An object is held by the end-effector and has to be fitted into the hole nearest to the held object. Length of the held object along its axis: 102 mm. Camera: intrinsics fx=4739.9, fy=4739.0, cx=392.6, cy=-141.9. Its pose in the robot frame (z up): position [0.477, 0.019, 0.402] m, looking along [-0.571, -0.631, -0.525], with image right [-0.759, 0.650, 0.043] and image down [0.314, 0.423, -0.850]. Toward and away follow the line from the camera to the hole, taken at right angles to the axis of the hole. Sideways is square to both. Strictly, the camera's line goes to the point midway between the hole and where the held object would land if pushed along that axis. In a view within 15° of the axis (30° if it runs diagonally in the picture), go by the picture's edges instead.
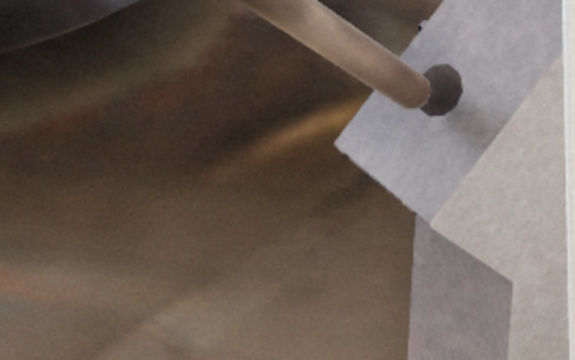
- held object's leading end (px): (421, 96)
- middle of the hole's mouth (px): (438, 90)
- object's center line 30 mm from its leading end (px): (293, 13)
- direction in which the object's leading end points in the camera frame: [0.52, 0.37, 0.77]
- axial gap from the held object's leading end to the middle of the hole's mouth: 2.5 mm
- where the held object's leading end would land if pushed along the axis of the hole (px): (431, 103)
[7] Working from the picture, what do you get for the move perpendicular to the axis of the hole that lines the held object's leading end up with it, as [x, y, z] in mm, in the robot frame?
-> [-1.3, -0.2, 1.3]
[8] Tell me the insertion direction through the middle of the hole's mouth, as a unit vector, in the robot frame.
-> [-0.70, 0.00, -0.72]
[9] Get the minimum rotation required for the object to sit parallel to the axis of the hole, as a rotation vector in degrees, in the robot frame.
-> [0, -1, 0]
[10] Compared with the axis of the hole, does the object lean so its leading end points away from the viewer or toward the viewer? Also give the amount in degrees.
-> 0°
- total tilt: 1°
